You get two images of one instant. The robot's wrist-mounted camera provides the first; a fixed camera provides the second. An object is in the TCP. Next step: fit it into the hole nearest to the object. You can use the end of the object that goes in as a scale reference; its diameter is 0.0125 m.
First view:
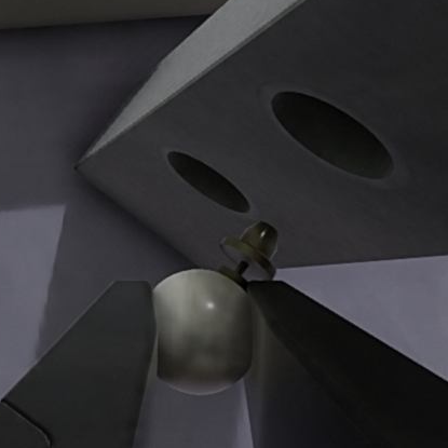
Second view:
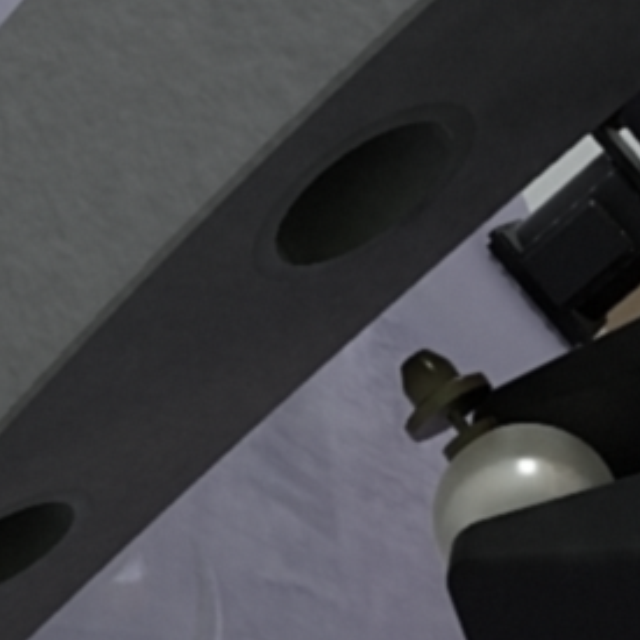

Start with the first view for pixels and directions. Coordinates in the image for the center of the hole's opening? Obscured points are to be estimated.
[330, 136]

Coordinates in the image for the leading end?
[270, 226]

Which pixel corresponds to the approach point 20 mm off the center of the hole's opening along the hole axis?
[231, 285]

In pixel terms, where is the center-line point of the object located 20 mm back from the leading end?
[166, 378]

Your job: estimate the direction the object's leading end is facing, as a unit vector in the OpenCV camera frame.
[0.59, -0.76, 0.28]

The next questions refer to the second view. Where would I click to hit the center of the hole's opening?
[366, 195]

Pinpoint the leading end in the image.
[412, 356]

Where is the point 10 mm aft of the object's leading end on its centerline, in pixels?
[493, 471]

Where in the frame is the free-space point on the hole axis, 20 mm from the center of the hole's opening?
[531, 418]

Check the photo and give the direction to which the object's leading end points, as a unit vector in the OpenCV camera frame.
[-0.56, -0.80, 0.19]

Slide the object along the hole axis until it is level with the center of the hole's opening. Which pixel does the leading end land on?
[328, 239]

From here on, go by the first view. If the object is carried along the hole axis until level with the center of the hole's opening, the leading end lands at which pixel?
[322, 148]

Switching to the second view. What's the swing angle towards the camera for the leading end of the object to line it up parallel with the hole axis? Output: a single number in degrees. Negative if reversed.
0

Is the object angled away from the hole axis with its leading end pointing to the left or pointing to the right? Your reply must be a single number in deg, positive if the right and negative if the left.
0

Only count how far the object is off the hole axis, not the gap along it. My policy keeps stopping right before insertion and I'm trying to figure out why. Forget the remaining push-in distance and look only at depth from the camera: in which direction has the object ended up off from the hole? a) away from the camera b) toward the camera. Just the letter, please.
a

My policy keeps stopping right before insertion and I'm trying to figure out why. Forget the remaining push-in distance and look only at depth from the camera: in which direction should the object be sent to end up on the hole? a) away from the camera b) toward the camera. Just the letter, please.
b

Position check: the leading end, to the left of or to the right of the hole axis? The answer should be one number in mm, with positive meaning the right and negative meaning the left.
-4.1

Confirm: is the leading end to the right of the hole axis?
no

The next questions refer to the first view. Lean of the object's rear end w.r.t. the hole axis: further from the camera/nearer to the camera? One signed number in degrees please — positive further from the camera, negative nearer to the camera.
0

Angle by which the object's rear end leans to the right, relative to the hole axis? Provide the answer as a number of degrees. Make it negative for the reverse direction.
-1
